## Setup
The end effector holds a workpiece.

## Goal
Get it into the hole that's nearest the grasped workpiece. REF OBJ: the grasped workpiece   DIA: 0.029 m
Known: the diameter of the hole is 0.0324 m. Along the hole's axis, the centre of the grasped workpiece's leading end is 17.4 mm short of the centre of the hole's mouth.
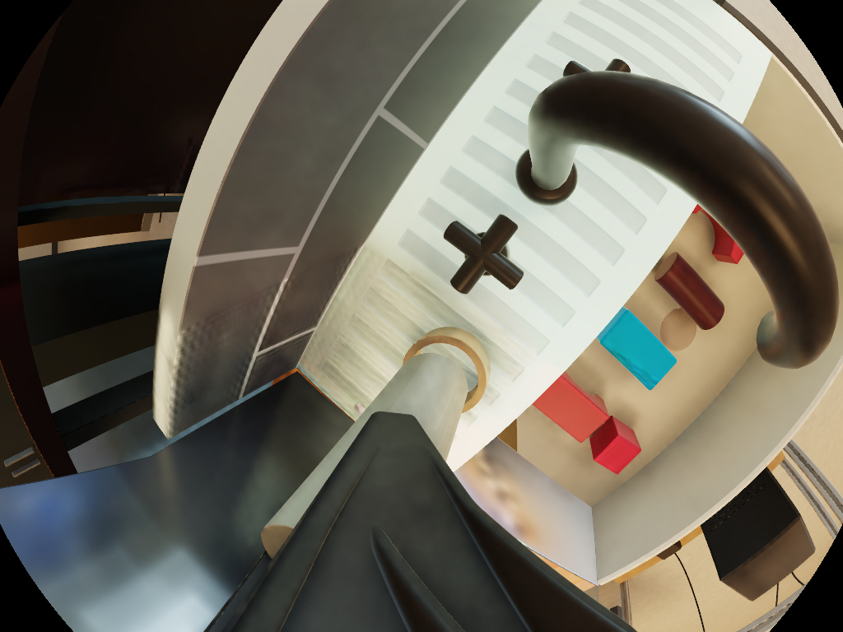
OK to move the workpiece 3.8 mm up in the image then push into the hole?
No. That move goes the wrong way. Tilt the workpiece's back end 4° left, pivoting on its leading end. Shift the workpiece 3.8 mm down in the image. Then slide it straight in.
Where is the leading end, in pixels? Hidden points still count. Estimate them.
x=432, y=385
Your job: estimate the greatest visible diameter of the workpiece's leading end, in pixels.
71 px
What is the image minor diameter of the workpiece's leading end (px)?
62 px
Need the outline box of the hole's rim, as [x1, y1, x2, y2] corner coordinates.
[409, 343, 477, 408]
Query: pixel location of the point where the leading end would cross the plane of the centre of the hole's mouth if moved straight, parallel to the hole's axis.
x=443, y=369
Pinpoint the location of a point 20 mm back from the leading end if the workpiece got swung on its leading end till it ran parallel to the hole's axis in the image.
x=415, y=409
